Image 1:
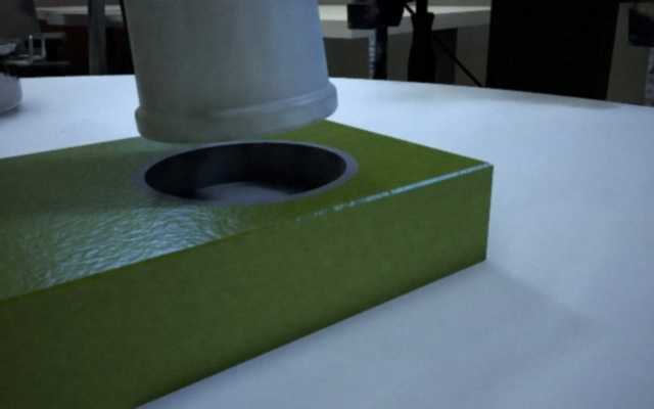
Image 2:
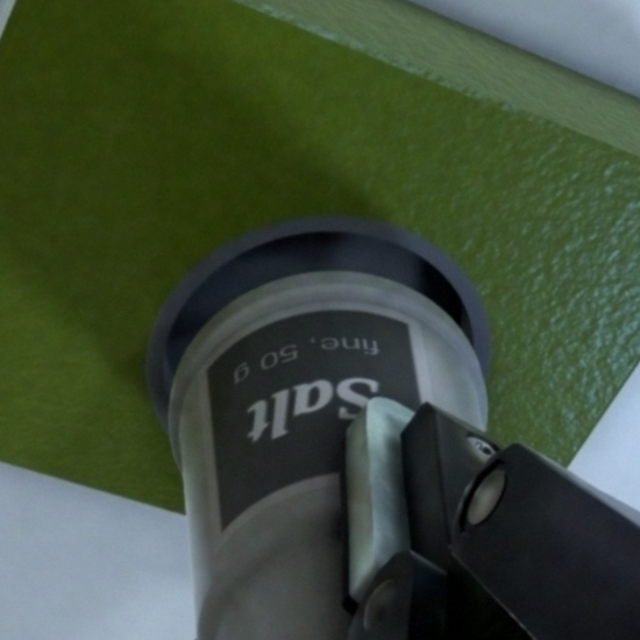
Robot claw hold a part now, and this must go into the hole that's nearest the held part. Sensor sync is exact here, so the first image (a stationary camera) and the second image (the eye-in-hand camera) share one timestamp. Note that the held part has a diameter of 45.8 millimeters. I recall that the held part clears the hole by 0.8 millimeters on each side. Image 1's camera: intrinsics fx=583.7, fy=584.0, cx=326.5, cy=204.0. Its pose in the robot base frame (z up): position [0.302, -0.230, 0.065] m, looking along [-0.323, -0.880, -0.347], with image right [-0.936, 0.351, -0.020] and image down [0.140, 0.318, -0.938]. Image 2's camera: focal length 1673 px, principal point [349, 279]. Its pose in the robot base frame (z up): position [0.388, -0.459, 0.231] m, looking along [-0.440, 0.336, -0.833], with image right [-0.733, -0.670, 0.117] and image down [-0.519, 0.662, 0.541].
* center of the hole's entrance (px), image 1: [247, 167]
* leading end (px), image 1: [240, 119]
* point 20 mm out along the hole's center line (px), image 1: [241, 82]
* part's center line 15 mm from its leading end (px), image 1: [230, 53]
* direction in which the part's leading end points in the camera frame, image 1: [0.10, 0.93, 0.34]
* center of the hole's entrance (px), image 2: [320, 364]
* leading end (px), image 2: [327, 405]
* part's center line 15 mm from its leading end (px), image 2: [335, 464]
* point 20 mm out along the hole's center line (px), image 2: [334, 447]
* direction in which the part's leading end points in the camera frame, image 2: [-0.09, -0.48, 0.87]
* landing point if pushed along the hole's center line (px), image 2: [319, 359]
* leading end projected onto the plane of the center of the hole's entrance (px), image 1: [243, 166]

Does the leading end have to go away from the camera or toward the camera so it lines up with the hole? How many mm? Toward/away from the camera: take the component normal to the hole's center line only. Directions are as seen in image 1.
toward, 0.4 mm

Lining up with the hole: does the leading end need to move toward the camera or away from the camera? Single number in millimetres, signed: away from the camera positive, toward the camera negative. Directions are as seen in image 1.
-0.4

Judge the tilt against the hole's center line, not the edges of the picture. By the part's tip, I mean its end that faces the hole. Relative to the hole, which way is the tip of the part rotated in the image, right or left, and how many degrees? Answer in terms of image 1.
Right, 4 degrees

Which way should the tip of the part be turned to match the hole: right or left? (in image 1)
Left

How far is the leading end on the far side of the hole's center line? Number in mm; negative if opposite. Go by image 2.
-1.0

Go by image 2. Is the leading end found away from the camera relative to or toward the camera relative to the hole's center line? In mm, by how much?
toward, 1.0 mm
